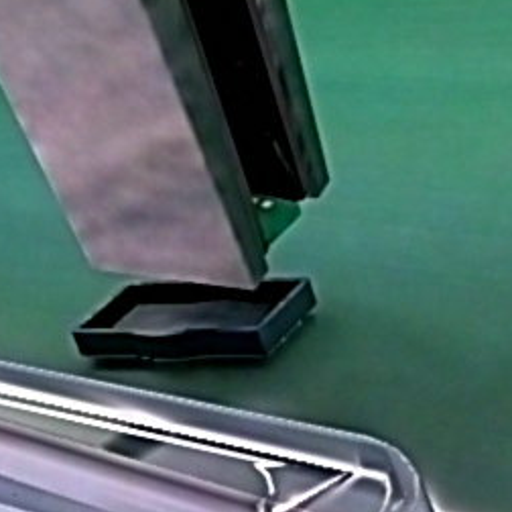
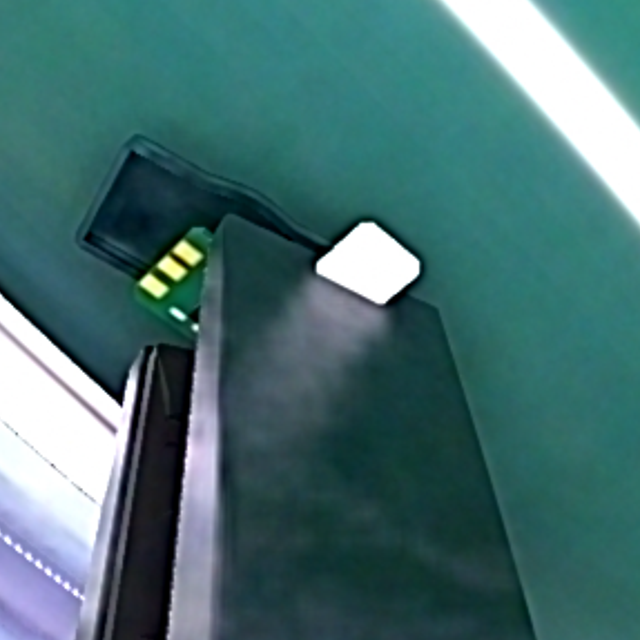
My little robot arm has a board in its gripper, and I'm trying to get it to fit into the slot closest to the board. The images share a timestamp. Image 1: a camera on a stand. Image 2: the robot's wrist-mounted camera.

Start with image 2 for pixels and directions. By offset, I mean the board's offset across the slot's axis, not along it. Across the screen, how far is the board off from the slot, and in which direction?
7.1 mm to the right
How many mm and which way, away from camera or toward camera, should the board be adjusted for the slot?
2.4 mm toward the camera.
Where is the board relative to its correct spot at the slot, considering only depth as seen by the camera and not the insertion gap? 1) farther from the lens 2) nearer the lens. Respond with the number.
1
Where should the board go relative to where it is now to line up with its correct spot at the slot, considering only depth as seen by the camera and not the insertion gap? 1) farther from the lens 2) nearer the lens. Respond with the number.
2
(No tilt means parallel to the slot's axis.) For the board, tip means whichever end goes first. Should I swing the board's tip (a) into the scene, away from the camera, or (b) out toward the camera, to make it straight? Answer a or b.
a
